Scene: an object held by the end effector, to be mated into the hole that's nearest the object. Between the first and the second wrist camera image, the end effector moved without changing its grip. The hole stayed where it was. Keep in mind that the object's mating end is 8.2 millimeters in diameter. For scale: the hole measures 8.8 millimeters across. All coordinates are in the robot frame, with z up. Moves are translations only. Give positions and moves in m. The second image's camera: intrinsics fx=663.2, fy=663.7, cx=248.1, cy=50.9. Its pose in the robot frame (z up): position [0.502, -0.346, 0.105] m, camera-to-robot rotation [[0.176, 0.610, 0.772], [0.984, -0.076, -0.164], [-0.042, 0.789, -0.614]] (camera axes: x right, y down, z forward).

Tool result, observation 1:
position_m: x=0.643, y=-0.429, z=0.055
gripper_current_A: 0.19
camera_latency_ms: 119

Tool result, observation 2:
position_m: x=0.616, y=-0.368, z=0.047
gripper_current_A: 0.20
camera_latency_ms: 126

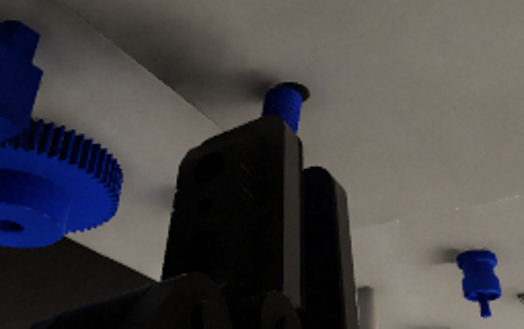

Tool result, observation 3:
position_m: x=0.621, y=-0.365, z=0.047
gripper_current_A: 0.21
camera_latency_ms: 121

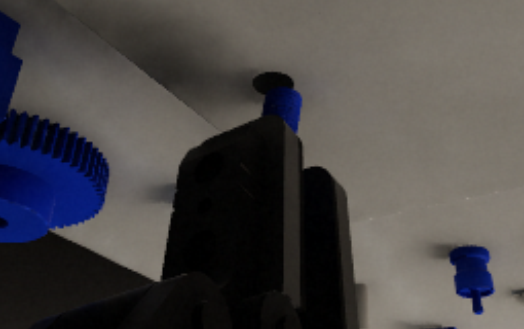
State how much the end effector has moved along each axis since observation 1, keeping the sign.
x=-0.022, y=0.064, z=-0.008
